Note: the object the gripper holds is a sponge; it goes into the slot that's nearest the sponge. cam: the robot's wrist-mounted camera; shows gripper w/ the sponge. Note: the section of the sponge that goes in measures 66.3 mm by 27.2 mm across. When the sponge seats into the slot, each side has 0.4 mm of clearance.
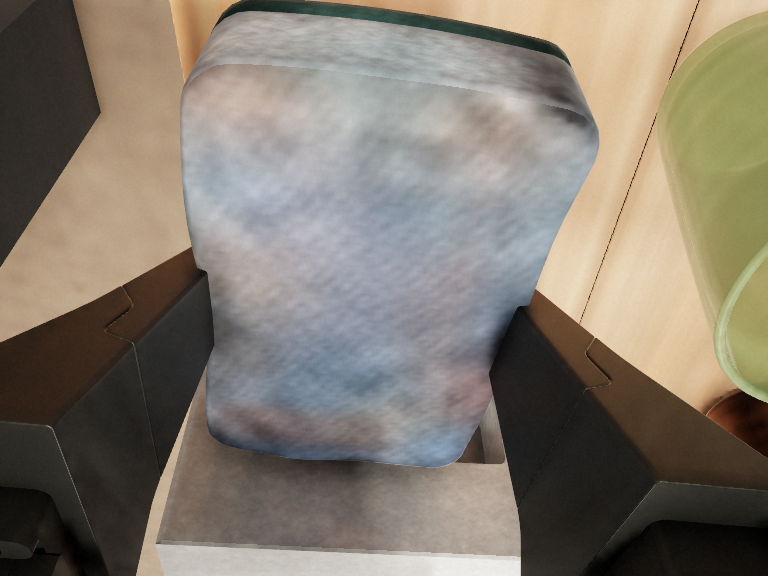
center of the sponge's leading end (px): (338, 422)
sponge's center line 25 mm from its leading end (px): (347, 366)
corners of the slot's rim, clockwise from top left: (282, 373), (493, 387), (506, 466), (271, 452)
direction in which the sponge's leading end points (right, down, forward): [-0.14, 0.70, 0.70]
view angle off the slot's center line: 35.5°
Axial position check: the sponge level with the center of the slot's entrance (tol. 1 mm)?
no
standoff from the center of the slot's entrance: 8 mm
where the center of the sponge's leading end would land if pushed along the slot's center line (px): (336, 438)
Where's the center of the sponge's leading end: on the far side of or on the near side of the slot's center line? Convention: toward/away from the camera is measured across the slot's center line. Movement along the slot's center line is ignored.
near side
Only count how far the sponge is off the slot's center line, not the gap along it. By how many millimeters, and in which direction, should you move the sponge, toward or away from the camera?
10 mm away from the camera
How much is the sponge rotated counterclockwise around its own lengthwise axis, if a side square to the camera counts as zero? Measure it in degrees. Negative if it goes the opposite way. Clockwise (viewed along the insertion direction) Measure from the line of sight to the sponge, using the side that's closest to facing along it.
3.7
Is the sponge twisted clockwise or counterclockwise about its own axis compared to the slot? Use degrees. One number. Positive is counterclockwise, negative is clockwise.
-1.4
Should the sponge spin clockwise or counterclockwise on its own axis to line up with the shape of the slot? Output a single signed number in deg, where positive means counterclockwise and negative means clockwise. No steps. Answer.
1.4
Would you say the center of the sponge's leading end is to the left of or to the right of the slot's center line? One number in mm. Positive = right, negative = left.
-15
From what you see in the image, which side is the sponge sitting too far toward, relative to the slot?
The left
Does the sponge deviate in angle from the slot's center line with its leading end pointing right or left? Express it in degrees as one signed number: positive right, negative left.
-1.2
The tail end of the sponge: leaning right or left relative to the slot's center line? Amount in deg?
1.2° right
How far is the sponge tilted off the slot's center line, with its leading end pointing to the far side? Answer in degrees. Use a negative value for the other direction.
0.9
